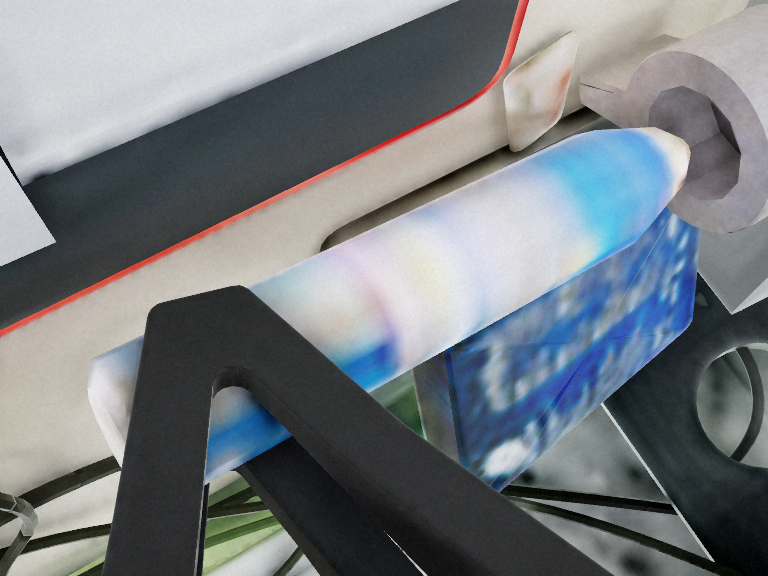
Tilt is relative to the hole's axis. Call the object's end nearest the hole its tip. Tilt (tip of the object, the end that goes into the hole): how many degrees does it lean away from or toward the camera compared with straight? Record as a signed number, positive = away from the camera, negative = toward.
8°

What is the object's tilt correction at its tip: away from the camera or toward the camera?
The tip needs 8° toward the camera.

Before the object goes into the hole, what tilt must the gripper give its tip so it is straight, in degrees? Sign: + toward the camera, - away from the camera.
+8°
